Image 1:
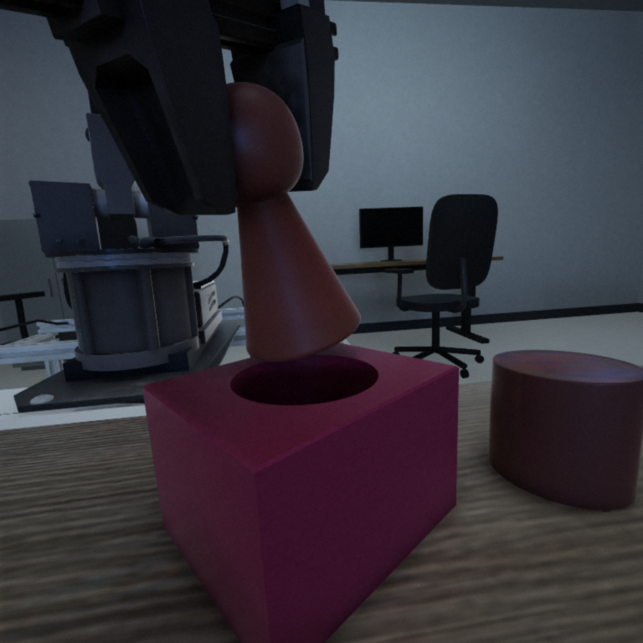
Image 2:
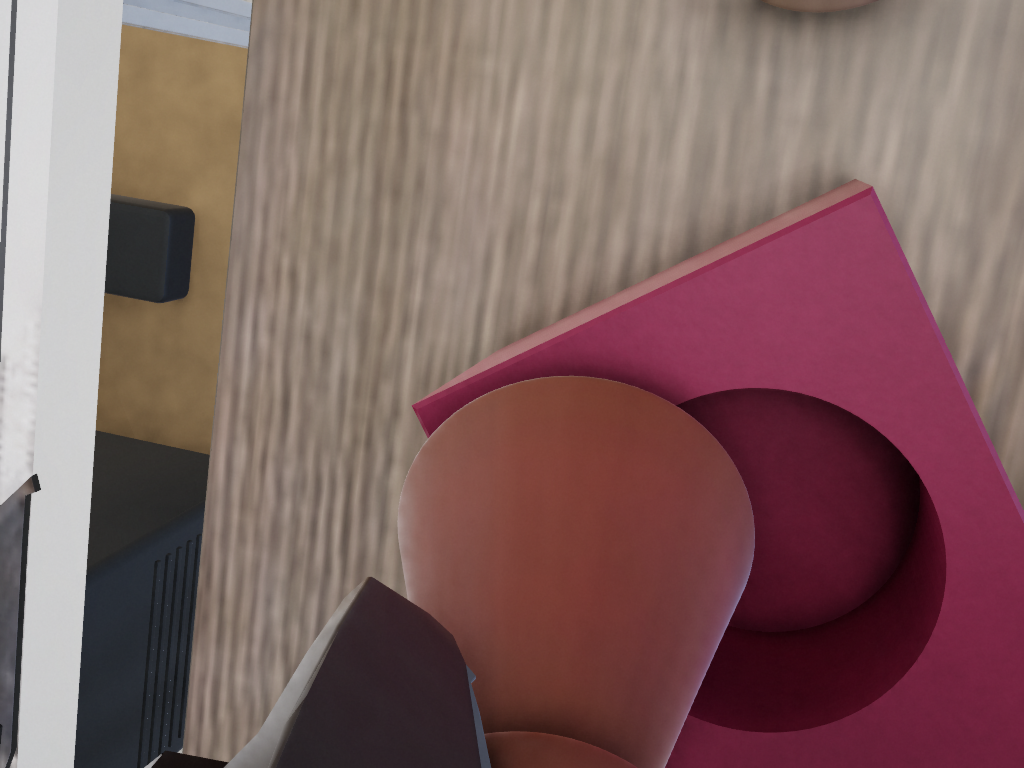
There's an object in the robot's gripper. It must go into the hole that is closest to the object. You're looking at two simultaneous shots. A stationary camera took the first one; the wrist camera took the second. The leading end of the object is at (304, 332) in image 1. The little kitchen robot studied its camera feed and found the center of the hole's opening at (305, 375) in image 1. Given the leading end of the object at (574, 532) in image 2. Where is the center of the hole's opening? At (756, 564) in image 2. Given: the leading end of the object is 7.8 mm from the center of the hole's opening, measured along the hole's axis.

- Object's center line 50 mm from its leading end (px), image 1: (254, 176)
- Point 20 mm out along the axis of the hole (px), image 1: (300, 304)
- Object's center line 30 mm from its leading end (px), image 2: (553, 714)
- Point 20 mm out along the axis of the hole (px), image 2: (749, 629)
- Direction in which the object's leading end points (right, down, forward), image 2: [0.11, -0.43, 0.90]
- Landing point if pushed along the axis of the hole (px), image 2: (586, 512)
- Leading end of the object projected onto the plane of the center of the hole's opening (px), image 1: (305, 355)
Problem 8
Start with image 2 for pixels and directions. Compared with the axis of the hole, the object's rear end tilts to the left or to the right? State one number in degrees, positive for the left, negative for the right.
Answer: -11
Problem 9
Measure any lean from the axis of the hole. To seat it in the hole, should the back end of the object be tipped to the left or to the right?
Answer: left
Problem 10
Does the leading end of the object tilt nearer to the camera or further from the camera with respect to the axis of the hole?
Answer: Nearer
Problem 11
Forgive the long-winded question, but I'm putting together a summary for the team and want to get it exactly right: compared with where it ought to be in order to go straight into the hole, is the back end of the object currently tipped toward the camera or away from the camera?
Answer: Away
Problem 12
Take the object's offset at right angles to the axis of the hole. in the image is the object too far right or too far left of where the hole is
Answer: too far left
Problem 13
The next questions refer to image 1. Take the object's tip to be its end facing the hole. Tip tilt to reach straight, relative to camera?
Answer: 10° toward the camera.
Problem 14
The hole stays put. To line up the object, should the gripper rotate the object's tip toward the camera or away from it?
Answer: Rotate the tip 10° toward the camera.
